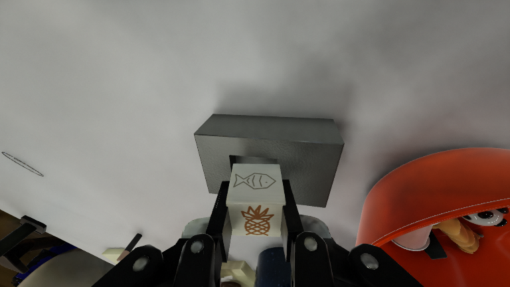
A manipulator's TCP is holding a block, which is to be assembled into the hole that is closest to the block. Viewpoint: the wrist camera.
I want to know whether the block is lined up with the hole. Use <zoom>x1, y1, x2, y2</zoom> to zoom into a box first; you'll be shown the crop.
<zoom>190, 110, 330, 250</zoom>
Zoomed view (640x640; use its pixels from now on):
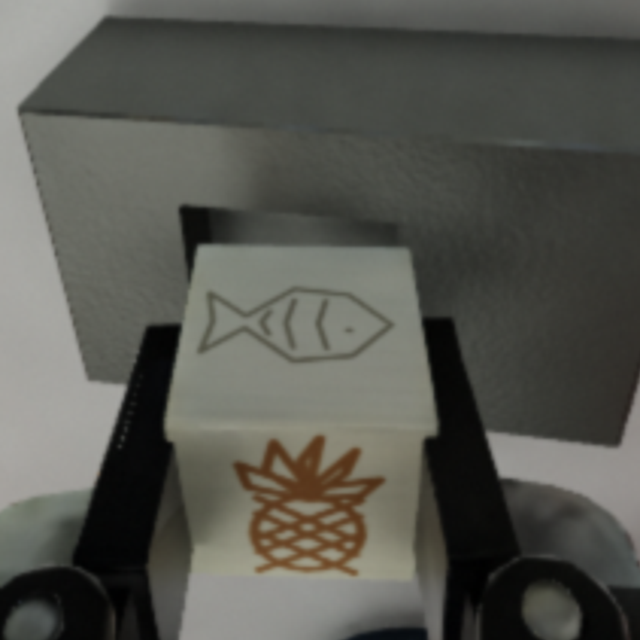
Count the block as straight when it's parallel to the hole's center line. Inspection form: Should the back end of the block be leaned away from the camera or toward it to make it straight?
The back end should be leaned 2° away from the camera.
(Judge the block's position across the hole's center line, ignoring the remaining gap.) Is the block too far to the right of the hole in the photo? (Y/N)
Y
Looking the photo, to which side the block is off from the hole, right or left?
Right
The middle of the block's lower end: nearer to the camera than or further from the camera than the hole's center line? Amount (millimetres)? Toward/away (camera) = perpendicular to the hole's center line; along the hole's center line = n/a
Nearer, 5 mm
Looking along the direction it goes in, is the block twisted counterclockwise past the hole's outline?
No.
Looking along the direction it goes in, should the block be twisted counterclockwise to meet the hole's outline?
Yes.
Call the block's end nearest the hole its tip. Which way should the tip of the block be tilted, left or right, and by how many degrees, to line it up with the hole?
Right, 9 degrees
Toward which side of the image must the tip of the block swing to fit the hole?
Right
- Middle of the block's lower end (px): (302, 322)
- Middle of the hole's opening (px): (289, 297)
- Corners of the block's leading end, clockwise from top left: (195, 241), (411, 244), (394, 392), (207, 389)
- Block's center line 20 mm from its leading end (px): (301, 433)
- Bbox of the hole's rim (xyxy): [177, 204, 398, 381]
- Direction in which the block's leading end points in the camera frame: [0.01, -0.54, 0.84]
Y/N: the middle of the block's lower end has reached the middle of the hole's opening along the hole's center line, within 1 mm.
No
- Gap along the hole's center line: 9 mm
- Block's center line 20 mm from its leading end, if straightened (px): (275, 432)
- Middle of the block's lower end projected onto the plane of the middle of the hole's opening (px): (312, 280)
